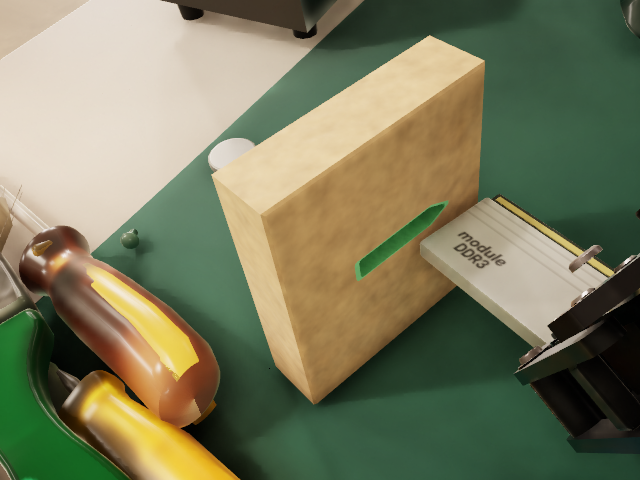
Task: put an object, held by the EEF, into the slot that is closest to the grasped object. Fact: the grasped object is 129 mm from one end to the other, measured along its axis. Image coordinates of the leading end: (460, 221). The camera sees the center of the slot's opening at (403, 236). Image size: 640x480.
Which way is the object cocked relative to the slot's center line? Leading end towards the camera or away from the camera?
away

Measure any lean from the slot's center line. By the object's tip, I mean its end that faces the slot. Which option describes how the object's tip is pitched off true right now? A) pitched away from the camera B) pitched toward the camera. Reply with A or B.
A

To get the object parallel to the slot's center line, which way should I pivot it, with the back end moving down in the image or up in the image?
up

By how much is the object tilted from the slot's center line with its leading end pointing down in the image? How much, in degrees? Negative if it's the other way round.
-3

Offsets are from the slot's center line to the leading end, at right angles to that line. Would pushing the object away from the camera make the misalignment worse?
Yes

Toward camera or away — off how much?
17.3 mm away from the camera.
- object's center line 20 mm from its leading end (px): (513, 259)
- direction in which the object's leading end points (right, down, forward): [-0.58, -0.53, 0.62]
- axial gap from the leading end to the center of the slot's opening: 2.4 mm
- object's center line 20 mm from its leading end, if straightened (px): (517, 257)
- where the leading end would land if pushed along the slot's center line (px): (453, 216)
